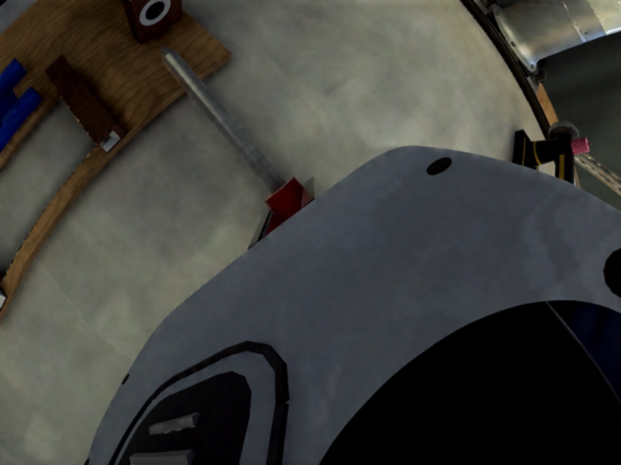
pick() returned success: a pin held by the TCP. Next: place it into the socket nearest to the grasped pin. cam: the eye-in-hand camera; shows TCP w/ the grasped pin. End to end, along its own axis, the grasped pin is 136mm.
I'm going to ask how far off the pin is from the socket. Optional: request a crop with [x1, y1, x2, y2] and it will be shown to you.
[90, 0, 220, 130]
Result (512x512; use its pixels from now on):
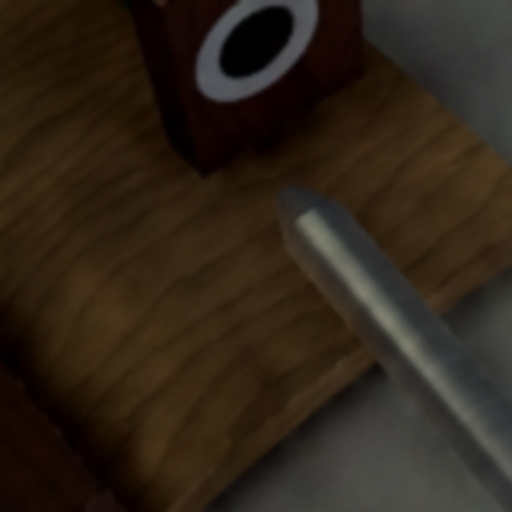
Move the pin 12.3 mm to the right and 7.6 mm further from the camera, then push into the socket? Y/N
No. Swing the pin's back end 4° to the right, pivoting on its leading end. Then make that move, and guide it straight in.
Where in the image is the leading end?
(285, 193)
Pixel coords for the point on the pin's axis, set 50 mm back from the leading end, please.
(501, 450)
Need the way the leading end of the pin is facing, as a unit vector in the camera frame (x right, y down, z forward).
[-0.62, -0.74, -0.26]
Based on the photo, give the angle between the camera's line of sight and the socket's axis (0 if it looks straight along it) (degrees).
49°
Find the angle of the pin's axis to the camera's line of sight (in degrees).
55°
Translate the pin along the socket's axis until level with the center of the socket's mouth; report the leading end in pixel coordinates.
(171, 83)
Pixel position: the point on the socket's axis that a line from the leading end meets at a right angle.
(373, 146)
